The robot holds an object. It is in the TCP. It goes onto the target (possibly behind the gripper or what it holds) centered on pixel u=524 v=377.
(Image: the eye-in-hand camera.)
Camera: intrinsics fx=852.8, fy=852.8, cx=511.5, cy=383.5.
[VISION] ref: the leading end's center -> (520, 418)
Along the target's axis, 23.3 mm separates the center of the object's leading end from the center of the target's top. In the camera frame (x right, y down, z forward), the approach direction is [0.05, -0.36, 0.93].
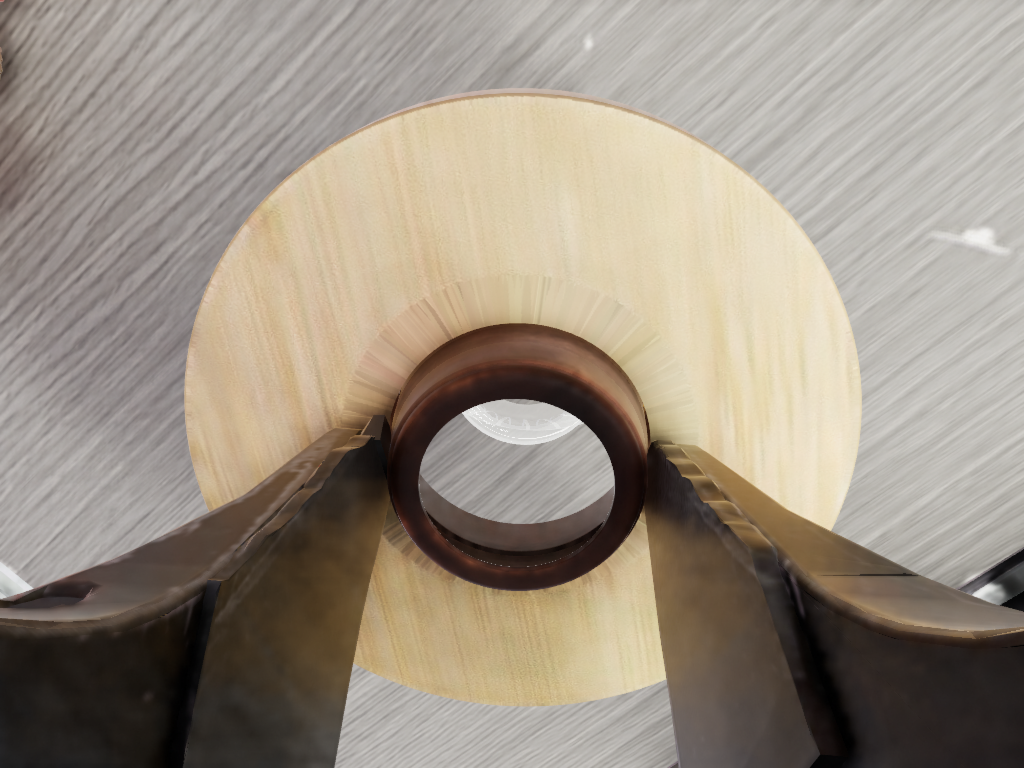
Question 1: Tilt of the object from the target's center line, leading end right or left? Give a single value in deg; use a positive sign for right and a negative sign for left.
-1.3
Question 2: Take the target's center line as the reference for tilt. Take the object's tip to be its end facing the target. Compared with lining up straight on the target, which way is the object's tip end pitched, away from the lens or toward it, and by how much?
Toward the lens, 1.6°
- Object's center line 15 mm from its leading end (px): (518, 454)
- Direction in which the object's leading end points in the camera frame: [0.03, -0.39, 0.92]
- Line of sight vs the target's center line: 20.6 degrees
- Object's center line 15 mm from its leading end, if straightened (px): (516, 452)
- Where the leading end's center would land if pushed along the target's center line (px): (525, 376)
